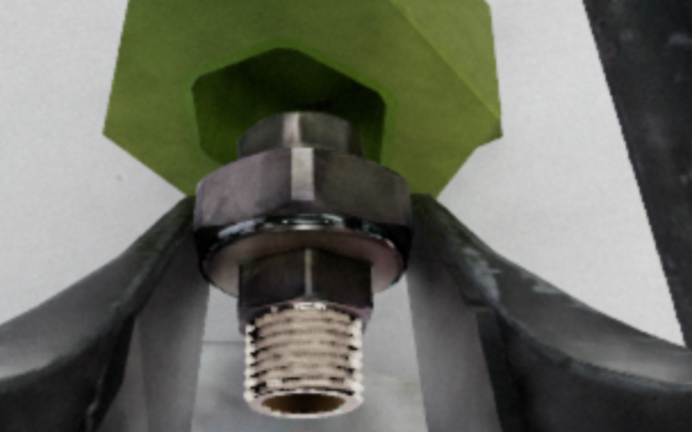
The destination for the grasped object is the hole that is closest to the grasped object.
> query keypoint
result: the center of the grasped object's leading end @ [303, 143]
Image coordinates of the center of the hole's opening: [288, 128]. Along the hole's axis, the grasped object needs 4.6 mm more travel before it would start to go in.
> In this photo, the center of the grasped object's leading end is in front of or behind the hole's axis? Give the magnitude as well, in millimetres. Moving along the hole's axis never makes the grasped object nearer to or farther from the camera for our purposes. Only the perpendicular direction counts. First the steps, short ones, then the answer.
Leading end at [303, 143], hole at [288, 128]
Gap along the axis ≈ 4.6 mm
Pushed straight in, it lands at [306, 128]
Its miss has a component of 3.2 px toward the viewer
Scale that way ≈ 3.13 px/mm
Offset = 3.2 / 3.13 = 1.0 mm
Answer: in front, 1.0 mm

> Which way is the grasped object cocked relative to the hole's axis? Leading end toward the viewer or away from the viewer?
toward

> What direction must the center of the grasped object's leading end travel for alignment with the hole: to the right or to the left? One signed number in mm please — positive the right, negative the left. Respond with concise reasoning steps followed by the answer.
Leading end at [303, 143], hole at [288, 128]
Gap along the axis ≈ 4.6 mm
Pushed straight in, it lands at [306, 128]
Its miss has a component of 17.0 px to the right
Scale that way ≈ 4.6 px/mm
Offset = 17.0 / 4.6 = 3.7 mm
Answer: -3.7
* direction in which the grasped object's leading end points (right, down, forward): [-0.01, -0.79, 0.62]
